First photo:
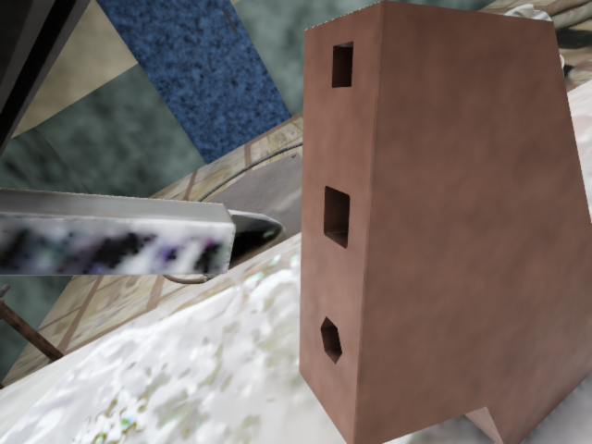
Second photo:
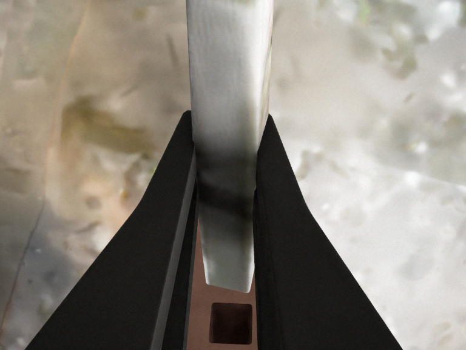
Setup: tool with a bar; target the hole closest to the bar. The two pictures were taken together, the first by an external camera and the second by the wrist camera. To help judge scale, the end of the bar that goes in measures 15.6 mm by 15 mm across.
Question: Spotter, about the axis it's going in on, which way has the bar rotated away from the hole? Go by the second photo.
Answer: Clockwise
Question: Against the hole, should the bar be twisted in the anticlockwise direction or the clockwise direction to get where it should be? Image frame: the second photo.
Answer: anticlockwise
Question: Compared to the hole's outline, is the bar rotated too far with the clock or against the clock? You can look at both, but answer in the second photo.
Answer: with
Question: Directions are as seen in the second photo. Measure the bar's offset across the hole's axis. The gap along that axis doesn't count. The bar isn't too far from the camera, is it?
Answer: Yes, it is.
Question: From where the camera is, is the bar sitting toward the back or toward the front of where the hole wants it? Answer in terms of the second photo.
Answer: back
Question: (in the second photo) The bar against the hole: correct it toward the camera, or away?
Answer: toward the camera
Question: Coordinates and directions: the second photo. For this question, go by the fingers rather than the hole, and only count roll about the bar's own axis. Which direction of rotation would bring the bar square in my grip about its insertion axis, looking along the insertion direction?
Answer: Counterclockwise
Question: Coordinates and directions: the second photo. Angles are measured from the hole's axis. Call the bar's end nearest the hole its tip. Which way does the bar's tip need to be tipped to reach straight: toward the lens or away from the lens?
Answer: Toward the lens, by 9°.
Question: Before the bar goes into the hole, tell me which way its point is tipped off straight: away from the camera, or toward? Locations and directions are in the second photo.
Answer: Away
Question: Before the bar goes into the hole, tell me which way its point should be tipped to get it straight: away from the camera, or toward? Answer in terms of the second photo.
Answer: Toward
